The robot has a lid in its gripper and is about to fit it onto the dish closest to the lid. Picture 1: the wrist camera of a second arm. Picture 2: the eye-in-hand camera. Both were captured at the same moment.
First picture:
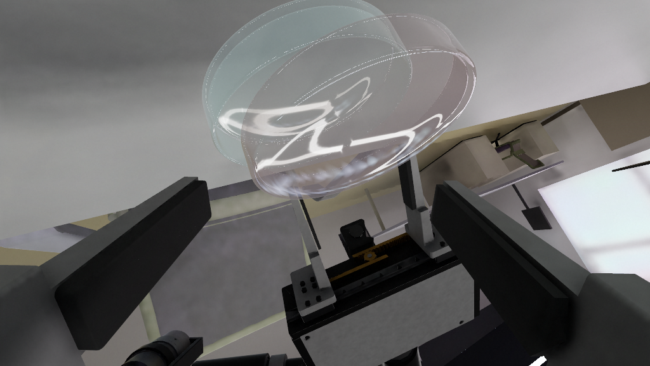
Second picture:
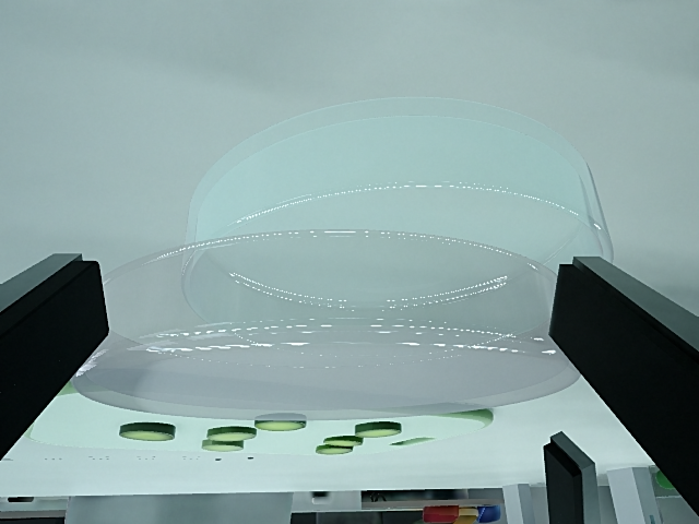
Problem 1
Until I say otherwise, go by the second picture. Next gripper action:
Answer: Tilt the lid's back end 4° nearer to the camera, pivoting on its leading end. Move the lid 15.1 mm to the right. Then push it straight on.

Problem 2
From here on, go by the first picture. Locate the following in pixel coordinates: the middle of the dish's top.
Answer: (317, 121)

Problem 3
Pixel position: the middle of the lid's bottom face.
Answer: (350, 119)

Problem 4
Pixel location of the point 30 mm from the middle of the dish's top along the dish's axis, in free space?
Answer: (340, 175)

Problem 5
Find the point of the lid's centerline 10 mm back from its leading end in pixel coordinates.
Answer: (358, 136)

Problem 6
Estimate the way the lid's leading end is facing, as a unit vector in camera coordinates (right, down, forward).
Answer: [-0.36, -0.87, 0.35]

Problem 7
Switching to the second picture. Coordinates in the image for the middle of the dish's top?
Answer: (392, 300)

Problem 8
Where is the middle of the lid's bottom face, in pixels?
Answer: (330, 324)

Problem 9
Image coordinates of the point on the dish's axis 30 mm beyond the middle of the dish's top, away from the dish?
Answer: (402, 430)

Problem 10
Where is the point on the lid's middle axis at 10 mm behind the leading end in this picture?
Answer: (331, 366)

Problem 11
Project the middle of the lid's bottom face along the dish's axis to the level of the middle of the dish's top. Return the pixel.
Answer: (330, 303)

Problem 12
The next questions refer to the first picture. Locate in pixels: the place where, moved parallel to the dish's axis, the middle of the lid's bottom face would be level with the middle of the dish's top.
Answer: (346, 110)
